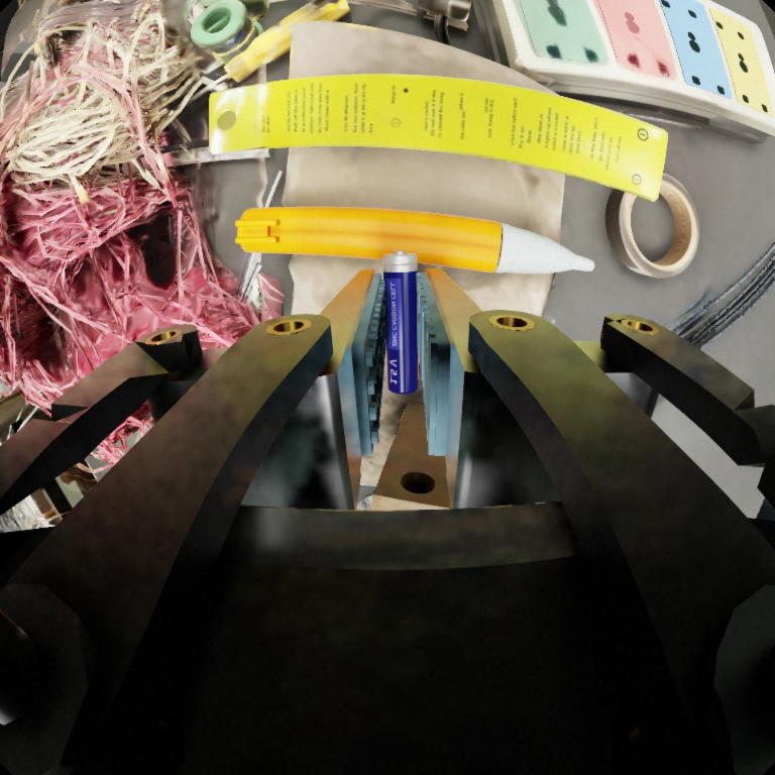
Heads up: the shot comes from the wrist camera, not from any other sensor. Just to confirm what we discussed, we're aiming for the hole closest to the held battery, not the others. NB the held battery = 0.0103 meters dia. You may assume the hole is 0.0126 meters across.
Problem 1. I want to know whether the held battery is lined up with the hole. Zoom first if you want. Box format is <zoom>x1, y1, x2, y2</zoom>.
<zoom>200, 230, 490, 520</zoom>
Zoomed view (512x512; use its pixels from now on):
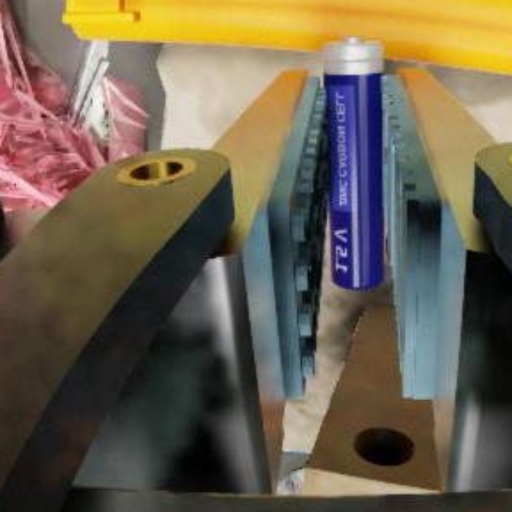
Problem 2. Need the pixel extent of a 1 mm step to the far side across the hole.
3.0
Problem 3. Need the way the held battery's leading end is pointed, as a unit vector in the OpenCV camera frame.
[0.04, 0.92, 0.40]
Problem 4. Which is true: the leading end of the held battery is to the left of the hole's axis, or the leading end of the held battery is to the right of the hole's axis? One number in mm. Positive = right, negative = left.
-9.3
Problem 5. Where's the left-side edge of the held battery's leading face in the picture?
[331, 279]
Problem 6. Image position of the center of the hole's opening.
[384, 446]
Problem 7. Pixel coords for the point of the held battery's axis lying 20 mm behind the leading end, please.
[356, 176]
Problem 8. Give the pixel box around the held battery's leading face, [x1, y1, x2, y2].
[331, 269, 385, 291]
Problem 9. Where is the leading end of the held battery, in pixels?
[358, 280]
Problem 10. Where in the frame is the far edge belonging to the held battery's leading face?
[360, 269]
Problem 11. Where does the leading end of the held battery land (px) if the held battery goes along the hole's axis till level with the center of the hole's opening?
[342, 420]
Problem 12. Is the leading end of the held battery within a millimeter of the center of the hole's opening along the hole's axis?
no
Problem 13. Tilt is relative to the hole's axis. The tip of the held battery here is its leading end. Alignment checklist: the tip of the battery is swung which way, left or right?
right
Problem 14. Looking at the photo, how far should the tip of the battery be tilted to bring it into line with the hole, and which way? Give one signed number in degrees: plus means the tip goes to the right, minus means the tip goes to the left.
-7°
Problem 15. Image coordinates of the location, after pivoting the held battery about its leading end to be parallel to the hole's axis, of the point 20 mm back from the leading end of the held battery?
[370, 176]
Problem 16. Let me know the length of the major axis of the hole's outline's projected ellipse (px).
63 px
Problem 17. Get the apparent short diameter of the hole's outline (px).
38 px
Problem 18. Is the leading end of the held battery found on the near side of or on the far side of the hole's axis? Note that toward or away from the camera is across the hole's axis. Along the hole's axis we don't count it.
far side
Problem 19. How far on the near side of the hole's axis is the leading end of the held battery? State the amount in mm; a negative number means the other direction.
-7.0
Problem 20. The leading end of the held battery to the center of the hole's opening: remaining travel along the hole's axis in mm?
32.2 mm
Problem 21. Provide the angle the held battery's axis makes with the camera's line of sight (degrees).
66°
